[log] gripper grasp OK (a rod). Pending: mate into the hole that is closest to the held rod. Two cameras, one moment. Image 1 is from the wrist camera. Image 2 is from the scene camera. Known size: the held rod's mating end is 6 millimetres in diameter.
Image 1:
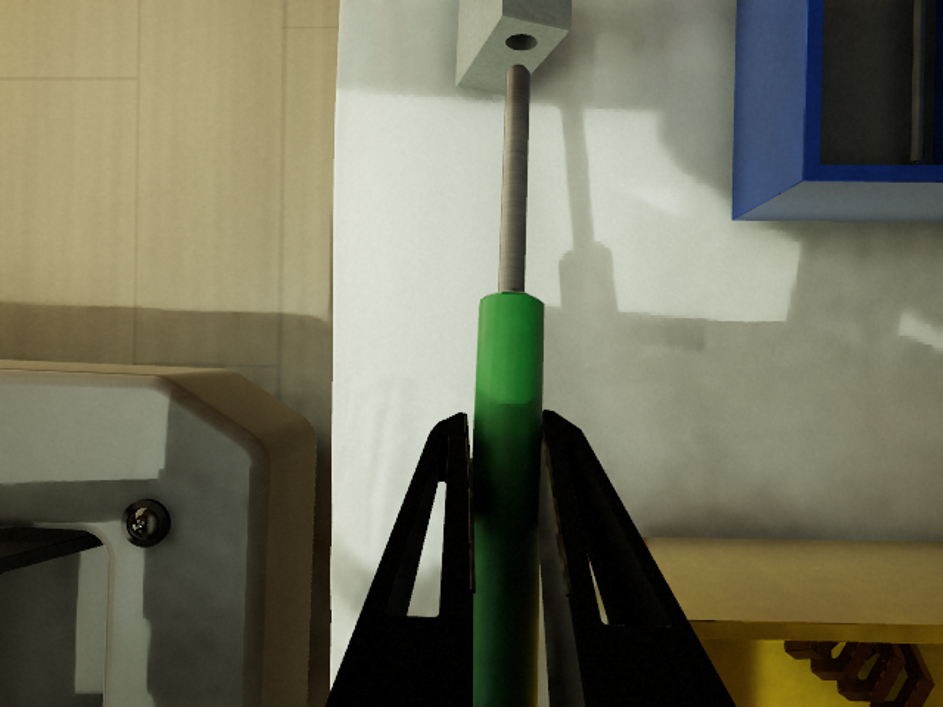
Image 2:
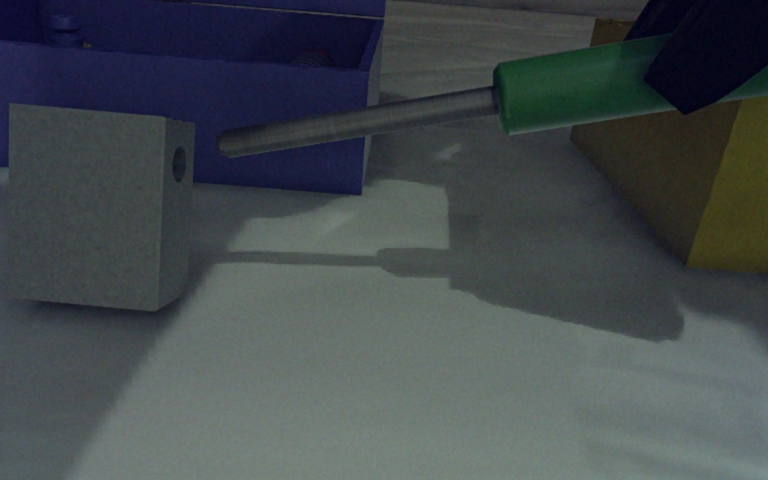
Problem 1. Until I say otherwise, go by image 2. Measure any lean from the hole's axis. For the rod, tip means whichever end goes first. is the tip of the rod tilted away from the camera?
yes
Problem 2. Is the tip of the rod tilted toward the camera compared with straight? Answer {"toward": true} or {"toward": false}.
{"toward": false}
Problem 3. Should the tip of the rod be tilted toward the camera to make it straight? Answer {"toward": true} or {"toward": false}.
{"toward": true}
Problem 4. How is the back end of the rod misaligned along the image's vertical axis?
Tilted up
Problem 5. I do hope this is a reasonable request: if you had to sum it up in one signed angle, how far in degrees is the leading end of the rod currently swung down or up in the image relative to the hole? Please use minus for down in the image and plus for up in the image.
-14°
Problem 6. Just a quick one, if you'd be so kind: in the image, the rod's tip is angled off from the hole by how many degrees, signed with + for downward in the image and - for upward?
+14°
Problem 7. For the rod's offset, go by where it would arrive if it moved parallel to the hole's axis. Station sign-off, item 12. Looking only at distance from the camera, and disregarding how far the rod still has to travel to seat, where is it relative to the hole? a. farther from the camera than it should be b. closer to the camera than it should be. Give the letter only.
b
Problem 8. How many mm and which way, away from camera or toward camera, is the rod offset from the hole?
2.4 mm toward the camera.
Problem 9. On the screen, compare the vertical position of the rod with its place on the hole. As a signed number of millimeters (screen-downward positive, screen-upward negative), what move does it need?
+4.9 mm
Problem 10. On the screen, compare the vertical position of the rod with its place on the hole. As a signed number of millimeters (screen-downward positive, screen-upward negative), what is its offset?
-4.9 mm
